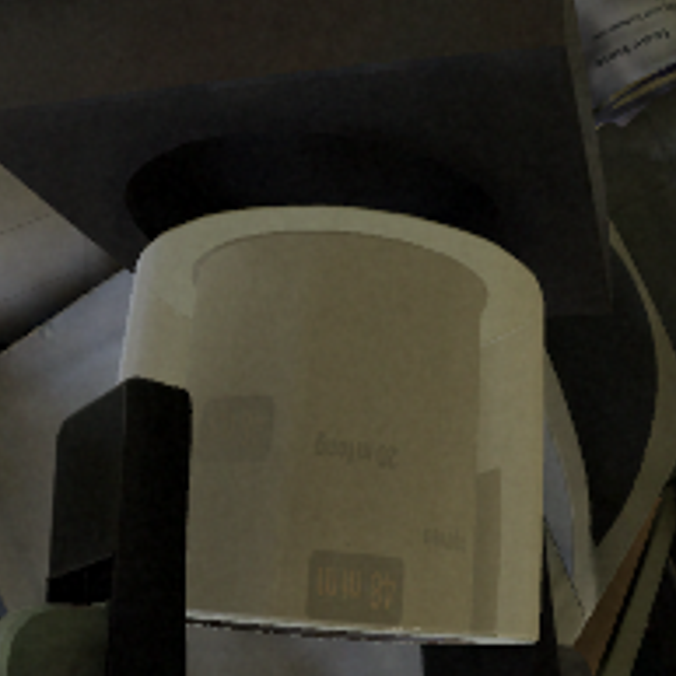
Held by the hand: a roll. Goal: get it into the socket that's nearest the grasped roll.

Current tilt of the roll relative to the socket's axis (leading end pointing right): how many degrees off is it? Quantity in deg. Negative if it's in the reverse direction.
-0.2
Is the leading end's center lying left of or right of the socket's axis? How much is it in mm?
Right, 4.7 mm
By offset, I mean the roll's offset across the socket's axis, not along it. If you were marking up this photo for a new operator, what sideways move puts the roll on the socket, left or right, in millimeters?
Left, 4.7 mm
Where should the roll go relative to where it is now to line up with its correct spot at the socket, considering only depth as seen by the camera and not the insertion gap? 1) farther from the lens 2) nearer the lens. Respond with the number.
1
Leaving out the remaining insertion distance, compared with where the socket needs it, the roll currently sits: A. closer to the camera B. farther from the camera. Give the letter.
A
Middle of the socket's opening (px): (314, 228)
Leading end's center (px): (339, 293)
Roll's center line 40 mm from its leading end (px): (317, 574)
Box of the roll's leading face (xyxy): [138, 203, 542, 356]
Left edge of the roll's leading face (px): (139, 274)
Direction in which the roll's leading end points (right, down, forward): [0.06, -0.89, 0.45]
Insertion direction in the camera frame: [0.07, -0.89, 0.44]
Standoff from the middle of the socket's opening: 13.4 mm
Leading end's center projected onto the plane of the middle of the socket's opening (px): (347, 210)
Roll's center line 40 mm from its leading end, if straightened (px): (316, 574)
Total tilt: 0.5°
